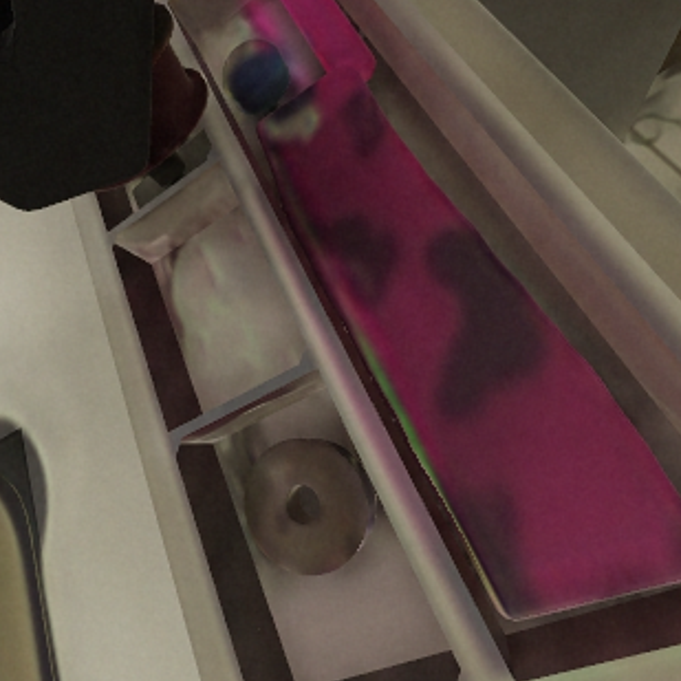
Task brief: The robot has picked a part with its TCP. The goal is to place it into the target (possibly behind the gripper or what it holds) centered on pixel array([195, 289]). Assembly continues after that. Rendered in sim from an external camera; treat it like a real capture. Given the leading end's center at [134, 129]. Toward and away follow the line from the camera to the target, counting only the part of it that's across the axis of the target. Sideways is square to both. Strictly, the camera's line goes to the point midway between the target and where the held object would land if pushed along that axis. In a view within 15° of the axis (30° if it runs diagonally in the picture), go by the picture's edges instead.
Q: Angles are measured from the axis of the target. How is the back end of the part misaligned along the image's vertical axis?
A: Tilted up
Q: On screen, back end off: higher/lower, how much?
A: Higher, 13°
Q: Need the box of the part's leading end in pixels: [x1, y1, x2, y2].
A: [66, 73, 208, 192]
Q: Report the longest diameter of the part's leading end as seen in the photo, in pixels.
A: 168 px
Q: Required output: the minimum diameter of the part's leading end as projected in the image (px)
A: 76 px
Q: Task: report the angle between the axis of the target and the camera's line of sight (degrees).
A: 37°
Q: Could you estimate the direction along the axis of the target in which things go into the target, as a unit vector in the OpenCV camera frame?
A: [0.44, 0.23, 0.87]
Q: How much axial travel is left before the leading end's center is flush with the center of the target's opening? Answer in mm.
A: 30.7 mm
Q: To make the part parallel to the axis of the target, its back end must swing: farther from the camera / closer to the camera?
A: Closer
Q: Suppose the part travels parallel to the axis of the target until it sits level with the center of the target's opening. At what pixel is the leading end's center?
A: [241, 232]
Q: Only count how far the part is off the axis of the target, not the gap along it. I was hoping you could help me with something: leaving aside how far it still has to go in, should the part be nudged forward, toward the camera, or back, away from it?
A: back
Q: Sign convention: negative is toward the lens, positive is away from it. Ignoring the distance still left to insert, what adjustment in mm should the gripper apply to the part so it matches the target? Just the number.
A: 0.9
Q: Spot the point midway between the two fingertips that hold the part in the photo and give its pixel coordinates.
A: [81, 135]
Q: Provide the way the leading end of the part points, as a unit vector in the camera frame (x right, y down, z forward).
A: [0.41, 0.50, 0.76]
